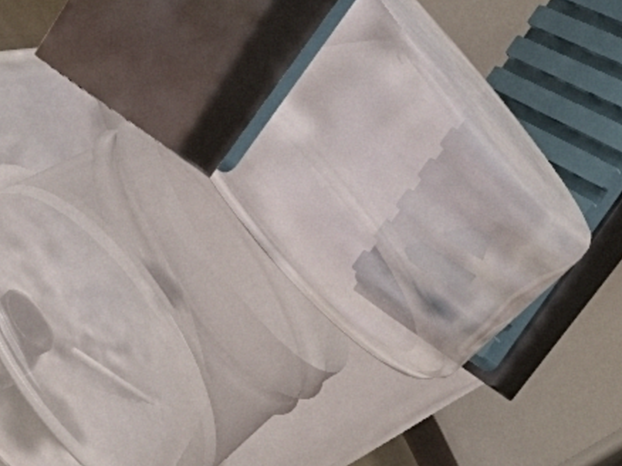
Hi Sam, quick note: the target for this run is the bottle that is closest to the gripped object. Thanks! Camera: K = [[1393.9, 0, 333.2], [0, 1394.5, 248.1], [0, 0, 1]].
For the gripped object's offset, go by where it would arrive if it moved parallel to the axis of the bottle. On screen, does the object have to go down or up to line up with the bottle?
Up
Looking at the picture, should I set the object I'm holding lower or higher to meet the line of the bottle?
higher
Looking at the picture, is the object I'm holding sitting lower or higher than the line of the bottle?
lower
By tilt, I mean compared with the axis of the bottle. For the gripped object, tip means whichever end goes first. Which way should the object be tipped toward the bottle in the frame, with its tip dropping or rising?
rising
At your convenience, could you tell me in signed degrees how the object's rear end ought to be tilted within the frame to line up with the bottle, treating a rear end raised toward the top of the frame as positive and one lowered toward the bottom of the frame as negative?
-6°
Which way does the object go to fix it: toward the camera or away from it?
Away from the camera, 1.5 mm.
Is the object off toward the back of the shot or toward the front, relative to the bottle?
Toward the front
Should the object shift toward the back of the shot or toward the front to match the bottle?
Toward the back
